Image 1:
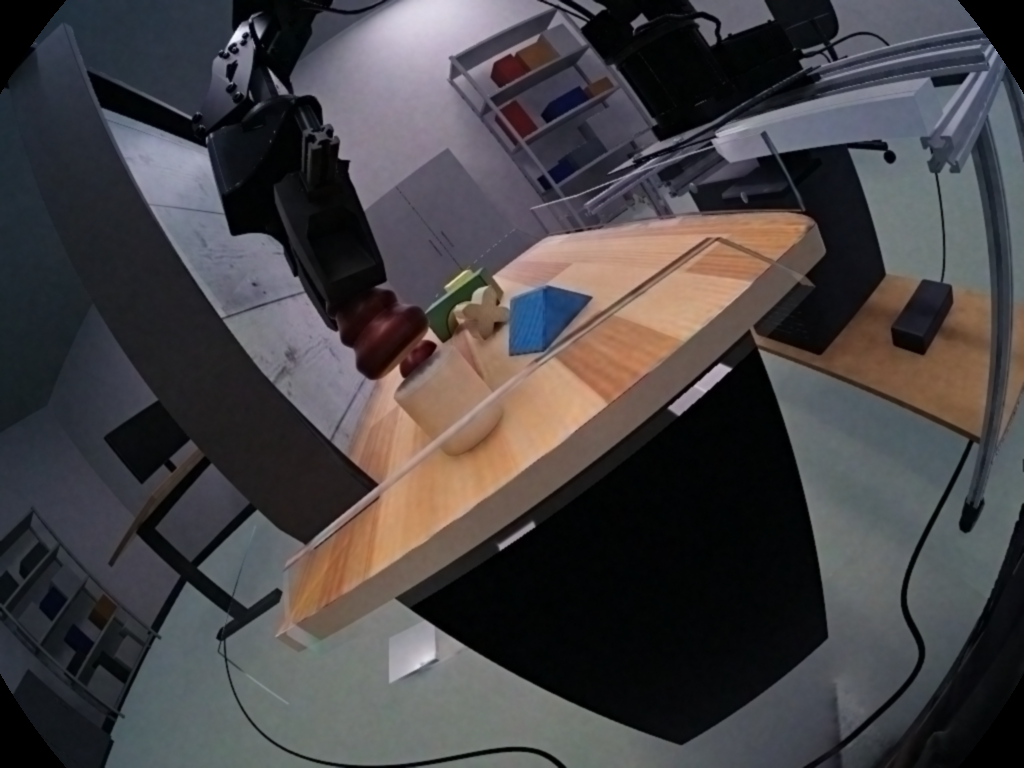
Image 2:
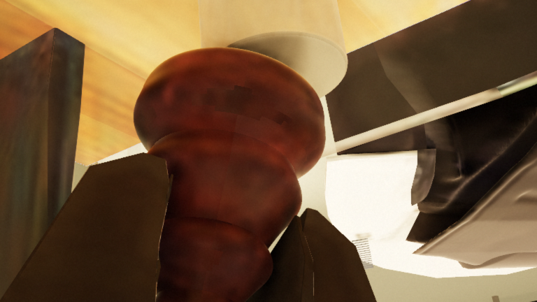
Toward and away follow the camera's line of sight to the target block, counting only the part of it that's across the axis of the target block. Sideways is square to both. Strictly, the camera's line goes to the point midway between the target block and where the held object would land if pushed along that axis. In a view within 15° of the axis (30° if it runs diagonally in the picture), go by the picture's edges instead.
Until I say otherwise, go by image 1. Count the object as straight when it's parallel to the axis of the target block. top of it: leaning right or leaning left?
left
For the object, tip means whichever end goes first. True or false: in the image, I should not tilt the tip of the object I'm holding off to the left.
False
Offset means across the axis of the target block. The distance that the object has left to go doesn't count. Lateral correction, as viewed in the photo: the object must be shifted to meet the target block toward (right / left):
Right
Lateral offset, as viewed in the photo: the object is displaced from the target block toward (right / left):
Left
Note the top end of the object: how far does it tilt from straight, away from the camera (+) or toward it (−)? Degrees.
13°
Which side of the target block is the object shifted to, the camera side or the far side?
The far side, 10.2 mm.
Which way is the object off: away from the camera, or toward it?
away
